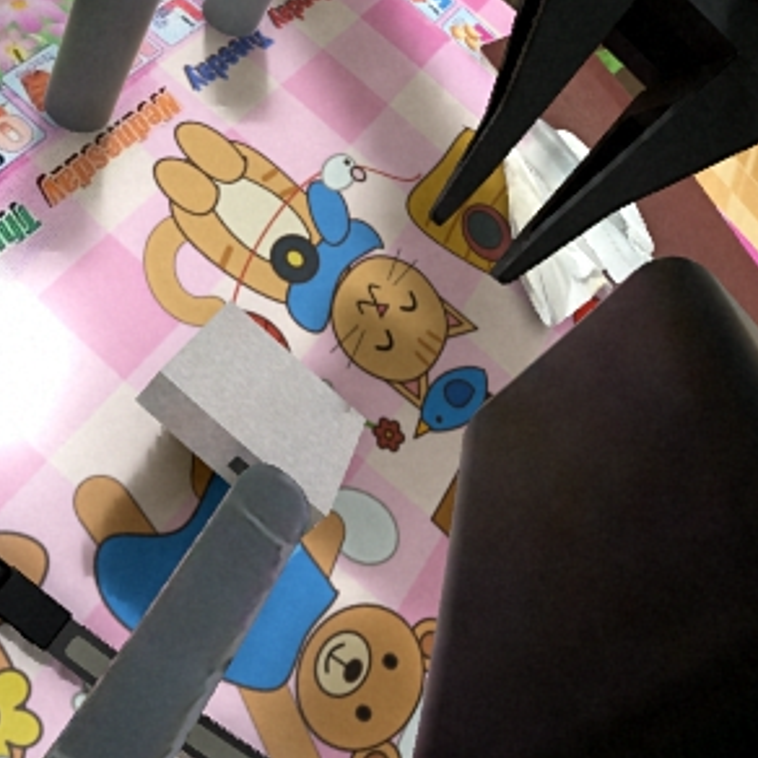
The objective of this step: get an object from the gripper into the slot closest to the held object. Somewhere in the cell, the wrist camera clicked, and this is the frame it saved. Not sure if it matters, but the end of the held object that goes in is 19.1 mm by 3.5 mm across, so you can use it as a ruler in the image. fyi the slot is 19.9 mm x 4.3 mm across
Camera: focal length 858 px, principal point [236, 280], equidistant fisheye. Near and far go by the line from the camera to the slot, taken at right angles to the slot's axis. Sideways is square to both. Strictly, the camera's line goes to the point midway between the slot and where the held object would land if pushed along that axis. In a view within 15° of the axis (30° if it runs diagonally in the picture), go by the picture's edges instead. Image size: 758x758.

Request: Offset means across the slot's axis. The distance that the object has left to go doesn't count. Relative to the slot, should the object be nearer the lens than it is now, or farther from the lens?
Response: Farther
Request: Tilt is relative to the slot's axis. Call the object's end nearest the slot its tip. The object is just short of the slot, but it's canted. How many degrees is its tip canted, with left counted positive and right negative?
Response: -2°
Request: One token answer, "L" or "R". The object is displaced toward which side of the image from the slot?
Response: R
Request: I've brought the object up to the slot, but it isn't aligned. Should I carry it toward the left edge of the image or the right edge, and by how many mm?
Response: The left edge, 3.8 mm
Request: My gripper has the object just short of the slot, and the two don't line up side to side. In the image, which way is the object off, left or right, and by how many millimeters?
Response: Right, 3.8 mm
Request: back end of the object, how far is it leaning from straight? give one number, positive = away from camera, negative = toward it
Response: +14°
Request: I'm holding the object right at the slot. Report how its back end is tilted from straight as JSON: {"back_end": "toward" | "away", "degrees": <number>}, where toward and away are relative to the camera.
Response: {"back_end": "away", "degrees": 14}
